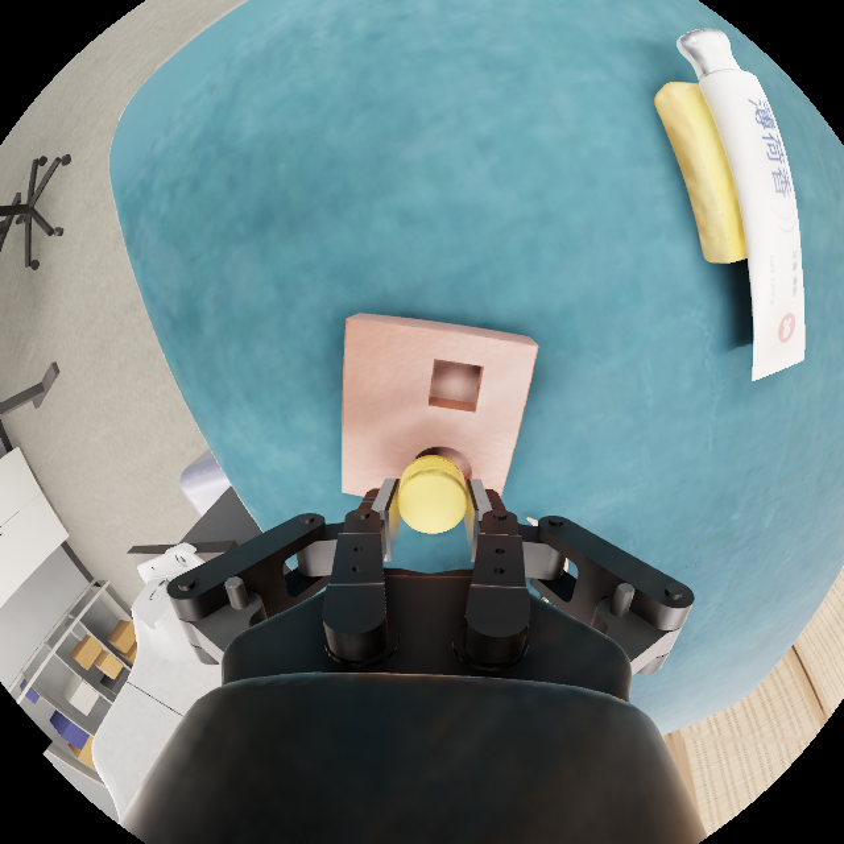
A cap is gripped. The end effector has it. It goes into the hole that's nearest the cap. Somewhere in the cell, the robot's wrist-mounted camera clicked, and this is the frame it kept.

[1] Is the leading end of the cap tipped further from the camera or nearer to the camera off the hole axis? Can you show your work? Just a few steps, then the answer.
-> Leading end at (432, 485)
20 mm back along its center line: (432, 504)
If it were straight, that would be at (428, 512)
The difference has a component of 7.9 px nearer to the camera
At about 1.84 px/mm, that's 7.9 / 1.84 = 4.3 mm
Its back end leans asin(4.3 / 20) = 12° that way, so its leading end points further from the camera
=> further
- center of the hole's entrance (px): (441, 473)
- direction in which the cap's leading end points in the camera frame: [0.04, -0.21, 0.98]
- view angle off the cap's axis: 23 deg
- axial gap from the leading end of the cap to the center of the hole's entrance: 14.4 mm
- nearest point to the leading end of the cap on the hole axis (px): (439, 490)
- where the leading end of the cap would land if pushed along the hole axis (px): (435, 469)
